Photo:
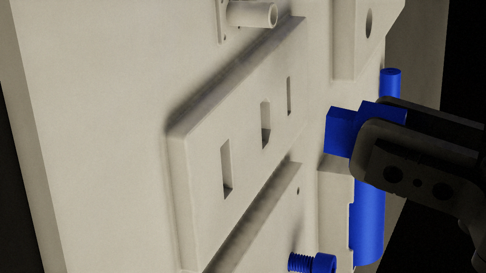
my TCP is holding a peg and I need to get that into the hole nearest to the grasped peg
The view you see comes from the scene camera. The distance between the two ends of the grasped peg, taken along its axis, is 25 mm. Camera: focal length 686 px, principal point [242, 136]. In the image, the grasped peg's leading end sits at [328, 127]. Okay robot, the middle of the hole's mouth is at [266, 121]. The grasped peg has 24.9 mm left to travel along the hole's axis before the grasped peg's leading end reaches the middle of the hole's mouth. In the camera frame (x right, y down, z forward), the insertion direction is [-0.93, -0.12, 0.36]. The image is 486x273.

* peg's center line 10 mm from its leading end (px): [355, 134]
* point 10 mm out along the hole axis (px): [291, 124]
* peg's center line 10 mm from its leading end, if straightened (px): [356, 131]
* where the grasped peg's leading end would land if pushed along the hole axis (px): [261, 120]

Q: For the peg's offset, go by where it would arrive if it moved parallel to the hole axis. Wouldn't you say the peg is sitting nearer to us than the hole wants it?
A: Yes

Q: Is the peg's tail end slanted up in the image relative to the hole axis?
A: no

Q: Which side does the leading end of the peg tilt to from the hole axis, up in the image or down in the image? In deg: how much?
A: up, 6.1°

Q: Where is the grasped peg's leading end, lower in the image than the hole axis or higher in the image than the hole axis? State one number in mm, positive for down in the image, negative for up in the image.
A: -0.3
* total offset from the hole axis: 5.1 mm
